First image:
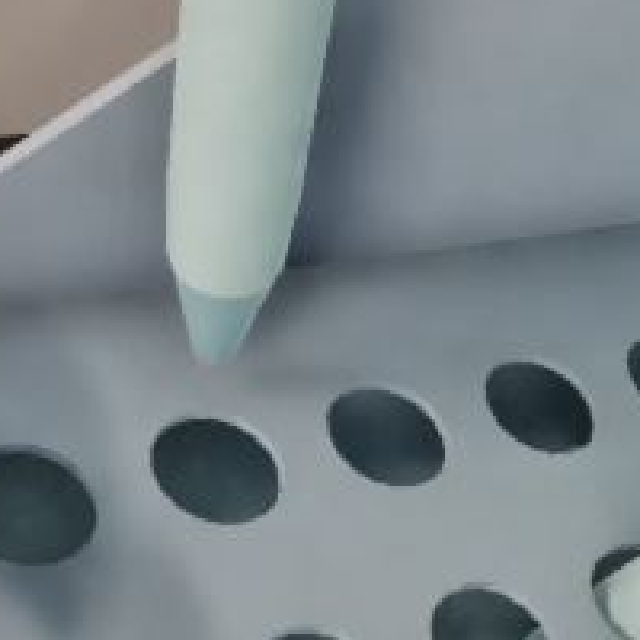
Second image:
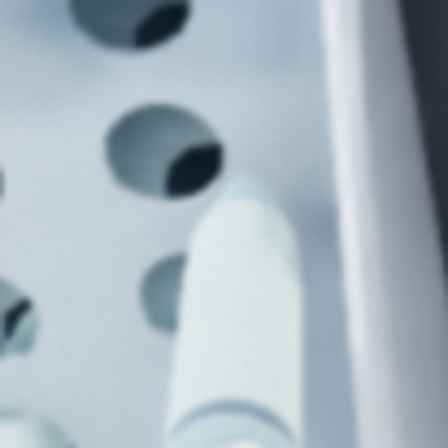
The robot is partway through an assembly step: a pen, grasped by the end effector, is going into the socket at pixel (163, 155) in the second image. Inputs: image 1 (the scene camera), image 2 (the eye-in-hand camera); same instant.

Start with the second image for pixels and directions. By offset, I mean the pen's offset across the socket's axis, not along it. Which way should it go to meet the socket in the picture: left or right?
Left

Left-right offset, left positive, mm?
-8.3 mm

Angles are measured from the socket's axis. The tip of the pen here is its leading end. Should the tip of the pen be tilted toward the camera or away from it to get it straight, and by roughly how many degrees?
Toward the camera, 9°
